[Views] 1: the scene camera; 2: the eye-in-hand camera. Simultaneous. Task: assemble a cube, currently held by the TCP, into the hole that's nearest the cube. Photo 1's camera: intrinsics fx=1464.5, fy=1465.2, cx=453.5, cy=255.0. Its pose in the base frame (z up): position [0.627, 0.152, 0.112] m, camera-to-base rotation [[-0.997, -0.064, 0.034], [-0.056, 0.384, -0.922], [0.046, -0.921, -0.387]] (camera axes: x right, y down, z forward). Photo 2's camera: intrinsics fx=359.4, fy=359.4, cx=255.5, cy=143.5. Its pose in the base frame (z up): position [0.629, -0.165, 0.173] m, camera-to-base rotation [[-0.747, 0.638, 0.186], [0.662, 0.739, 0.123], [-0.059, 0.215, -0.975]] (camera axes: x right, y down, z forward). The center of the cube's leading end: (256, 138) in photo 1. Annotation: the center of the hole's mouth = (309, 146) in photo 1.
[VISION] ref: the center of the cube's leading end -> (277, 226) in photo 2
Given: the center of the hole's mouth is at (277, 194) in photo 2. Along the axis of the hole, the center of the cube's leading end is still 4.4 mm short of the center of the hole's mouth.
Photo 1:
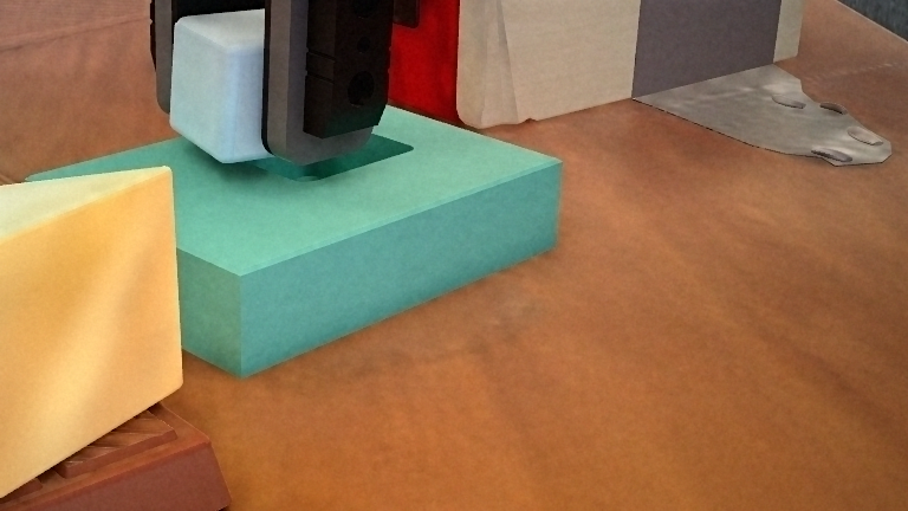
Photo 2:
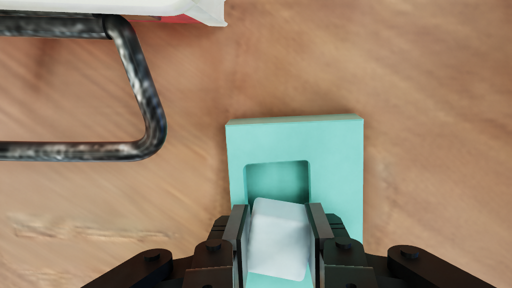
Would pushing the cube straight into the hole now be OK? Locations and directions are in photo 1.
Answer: Not yet. Turn the cube 14.5° anticlockwise, as seen from its back end. Move the cube 1.03 cm to the right and 0.83 cm away from the viewer. Then guide it straight in.

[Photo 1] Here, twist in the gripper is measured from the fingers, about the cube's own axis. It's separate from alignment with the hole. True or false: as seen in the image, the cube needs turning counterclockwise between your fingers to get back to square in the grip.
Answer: True

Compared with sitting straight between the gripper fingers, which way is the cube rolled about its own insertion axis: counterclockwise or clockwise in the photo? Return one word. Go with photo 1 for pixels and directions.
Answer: clockwise

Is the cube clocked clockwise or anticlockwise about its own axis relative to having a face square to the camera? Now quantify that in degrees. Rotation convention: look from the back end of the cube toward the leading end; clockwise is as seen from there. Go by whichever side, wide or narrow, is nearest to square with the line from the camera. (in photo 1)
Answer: 27.0° anticlockwise
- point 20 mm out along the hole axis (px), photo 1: (310, 48)
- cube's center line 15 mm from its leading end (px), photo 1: (257, 61)
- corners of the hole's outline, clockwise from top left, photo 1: (198, 144), (315, 113), (419, 148), (304, 184)
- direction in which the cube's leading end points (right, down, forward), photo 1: [-0.06, 0.92, 0.38]
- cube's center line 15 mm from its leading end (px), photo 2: (277, 241)
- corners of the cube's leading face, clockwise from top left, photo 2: (255, 193), (311, 205), (298, 258), (244, 247)
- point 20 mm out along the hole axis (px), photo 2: (277, 212)
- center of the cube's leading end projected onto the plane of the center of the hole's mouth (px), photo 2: (277, 222)
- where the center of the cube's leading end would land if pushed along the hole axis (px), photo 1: (256, 160)

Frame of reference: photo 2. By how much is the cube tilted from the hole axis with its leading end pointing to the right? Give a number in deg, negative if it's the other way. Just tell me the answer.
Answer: -0.3

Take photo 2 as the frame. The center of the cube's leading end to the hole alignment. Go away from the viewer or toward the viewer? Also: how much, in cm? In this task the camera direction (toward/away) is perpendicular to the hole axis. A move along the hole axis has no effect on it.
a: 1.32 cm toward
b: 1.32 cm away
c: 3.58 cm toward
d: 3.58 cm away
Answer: a

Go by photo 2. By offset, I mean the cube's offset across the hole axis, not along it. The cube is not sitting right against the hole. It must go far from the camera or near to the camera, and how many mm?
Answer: Near to the camera, by 13.2 mm.
